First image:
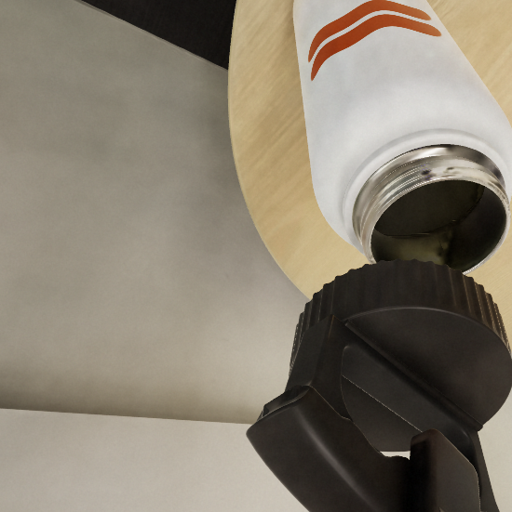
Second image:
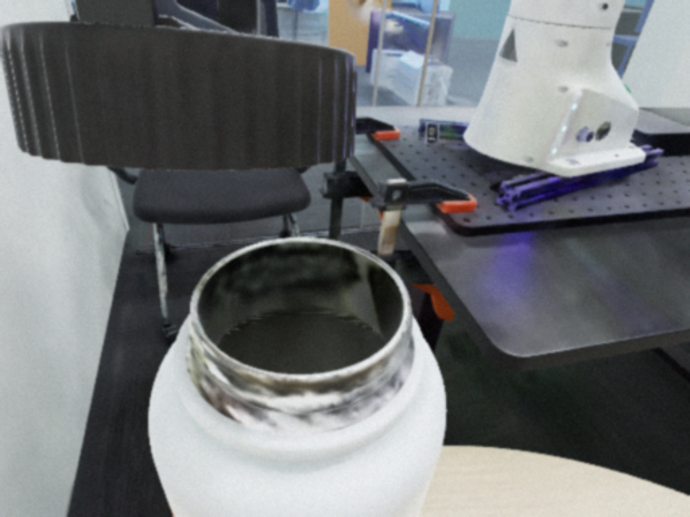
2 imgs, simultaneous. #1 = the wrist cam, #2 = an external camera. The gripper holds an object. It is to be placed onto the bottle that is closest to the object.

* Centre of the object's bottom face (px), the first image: (400, 339)
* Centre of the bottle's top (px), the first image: (440, 237)
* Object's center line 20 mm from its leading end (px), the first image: (402, 388)
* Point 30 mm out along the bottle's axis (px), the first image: (462, 297)
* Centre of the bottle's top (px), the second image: (303, 293)
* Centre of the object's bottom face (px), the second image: (204, 145)
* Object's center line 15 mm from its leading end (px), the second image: (199, 75)
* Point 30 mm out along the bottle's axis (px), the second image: (304, 190)
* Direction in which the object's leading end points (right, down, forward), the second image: [-0.05, 0.93, 0.36]
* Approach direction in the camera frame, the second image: [-0.06, 0.82, 0.57]
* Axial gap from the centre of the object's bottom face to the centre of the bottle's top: 36.3 mm
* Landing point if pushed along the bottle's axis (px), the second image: (220, 272)
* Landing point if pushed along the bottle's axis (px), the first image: (381, 262)

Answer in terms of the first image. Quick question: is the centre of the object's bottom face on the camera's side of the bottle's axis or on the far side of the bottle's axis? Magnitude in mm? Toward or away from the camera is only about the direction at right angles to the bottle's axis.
3.8 mm to the far side

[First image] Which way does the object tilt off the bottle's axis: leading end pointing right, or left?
Right

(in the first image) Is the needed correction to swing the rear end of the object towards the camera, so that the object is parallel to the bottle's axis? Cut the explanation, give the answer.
No

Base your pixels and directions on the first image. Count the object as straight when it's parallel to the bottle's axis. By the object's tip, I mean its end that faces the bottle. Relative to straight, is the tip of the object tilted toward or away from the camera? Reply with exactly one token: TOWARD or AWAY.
AWAY

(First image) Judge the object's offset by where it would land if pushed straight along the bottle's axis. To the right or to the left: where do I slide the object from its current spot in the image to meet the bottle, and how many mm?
To the right, 24.4 mm

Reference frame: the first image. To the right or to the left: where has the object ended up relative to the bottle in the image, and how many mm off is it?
To the left, 24.4 mm
